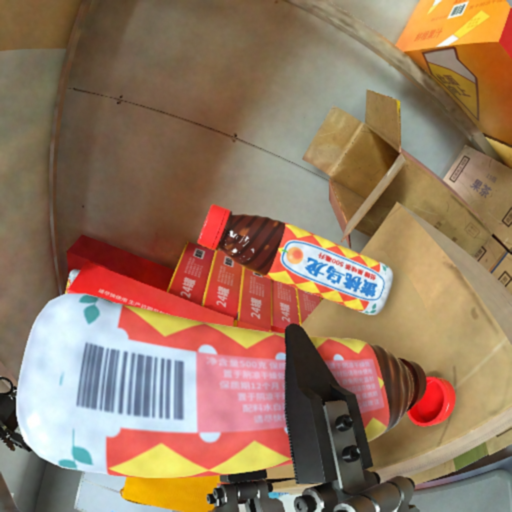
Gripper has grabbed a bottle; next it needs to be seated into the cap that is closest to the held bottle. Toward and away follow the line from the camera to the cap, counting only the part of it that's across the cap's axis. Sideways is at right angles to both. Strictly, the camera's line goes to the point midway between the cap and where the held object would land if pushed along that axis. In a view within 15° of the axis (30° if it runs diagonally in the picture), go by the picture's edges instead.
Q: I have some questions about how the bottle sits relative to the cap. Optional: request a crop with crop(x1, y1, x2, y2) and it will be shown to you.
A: crop(220, 220, 510, 510)
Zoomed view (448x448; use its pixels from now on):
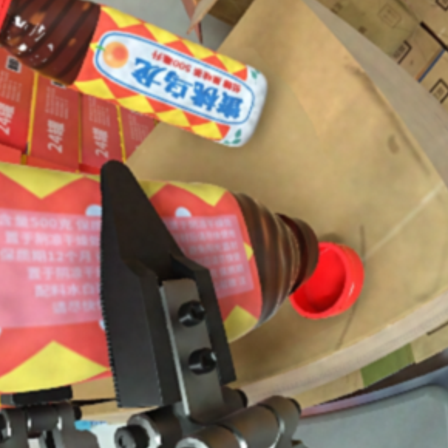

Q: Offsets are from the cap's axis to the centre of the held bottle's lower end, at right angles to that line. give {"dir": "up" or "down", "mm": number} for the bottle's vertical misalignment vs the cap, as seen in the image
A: {"dir": "up", "mm": 12.4}

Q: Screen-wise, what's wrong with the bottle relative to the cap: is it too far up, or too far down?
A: It's too far up on the screen.

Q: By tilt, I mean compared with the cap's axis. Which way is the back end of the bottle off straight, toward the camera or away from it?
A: Toward the camera, by 6.7°.

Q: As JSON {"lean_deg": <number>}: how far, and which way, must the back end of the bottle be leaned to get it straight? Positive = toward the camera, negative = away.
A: {"lean_deg": -6.7}

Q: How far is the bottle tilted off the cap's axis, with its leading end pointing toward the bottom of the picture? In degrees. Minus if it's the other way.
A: -10.0

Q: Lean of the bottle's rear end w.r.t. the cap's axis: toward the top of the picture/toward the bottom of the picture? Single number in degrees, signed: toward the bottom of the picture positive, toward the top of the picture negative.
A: 10.0

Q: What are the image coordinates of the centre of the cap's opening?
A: (317, 280)

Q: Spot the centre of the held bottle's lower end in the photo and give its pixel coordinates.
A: (287, 253)

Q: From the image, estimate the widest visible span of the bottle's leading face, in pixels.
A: 73 px

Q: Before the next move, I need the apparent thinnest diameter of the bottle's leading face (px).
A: 61 px

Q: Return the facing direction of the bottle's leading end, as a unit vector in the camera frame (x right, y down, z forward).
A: [0.89, 0.22, 0.39]

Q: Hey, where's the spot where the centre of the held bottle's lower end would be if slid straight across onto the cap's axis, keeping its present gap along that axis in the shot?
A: (279, 280)

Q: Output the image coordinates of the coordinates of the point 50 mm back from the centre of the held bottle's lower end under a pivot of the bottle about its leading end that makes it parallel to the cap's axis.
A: (207, 244)

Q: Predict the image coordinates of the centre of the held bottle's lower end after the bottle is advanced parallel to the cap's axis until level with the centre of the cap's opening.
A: (323, 256)
